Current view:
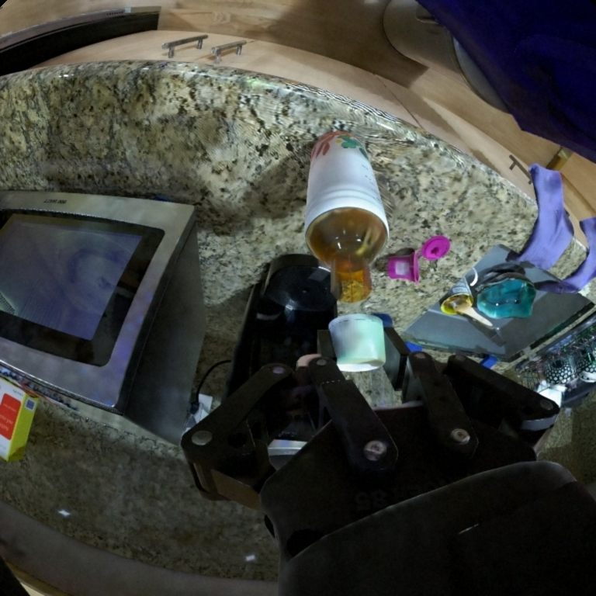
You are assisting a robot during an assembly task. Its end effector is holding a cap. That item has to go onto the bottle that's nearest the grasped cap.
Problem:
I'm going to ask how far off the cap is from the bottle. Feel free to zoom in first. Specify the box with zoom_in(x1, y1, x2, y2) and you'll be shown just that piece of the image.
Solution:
zoom_in(320, 250, 460, 390)
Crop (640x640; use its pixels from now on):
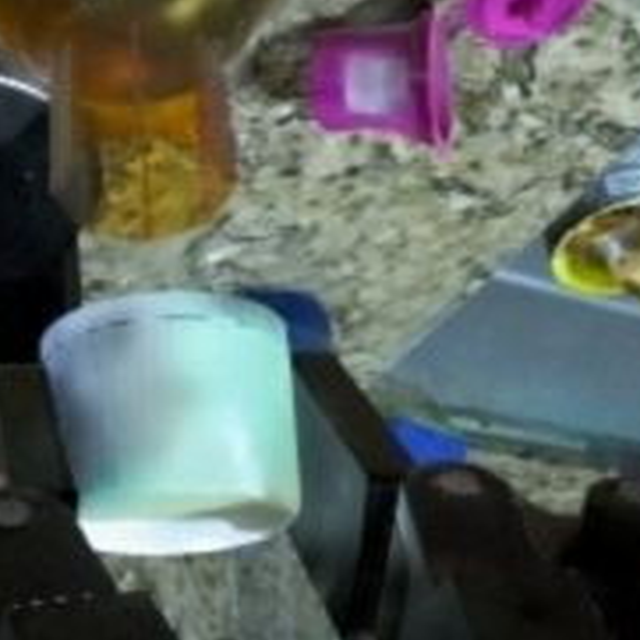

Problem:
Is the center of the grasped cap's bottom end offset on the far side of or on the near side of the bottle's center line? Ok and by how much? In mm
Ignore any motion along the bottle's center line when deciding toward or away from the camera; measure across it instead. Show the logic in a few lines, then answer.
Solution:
Leading end at (163, 341), bottle at (144, 189)
Gap along the axis ≈ 27.5 mm
Pushed straight on, it lands at (153, 171)
Its miss has a component of 16.5 px to the near side
Scale that way ≈ 4.33 px/mm
Offset = 16.5 / 4.33 = 3.8 mm
=> 3.8 mm to the near side

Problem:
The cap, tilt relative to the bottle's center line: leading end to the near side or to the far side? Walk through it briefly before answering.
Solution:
Leading end at (163, 341)
20 mm back along its center line: (168, 490)
If it were straight, that would be at (169, 483)
The difference has a component of 9.2 px to the far side
At about 3.38 px/mm, that's 9.2 / 3.38 = 2.7 mm
Its back end leans asin(2.7 / 20) = 8° that way, so its leading end points to the near side
=> Near side

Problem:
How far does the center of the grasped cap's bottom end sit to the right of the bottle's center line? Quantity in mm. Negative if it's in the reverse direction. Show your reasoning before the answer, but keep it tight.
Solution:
Leading end at (163, 341), bottle at (144, 189)
Gap along the axis ≈ 27.5 mm
Pushed straight on, it lands at (153, 171)
Its miss has a component of 10.5 px right
Scale that way ≈ 7.04 px/mm
Offset = 10.5 / 7.04 = 1.5 mm
=> +1.5
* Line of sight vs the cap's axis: 67°
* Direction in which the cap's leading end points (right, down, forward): [0.04, -0.88, 0.47]
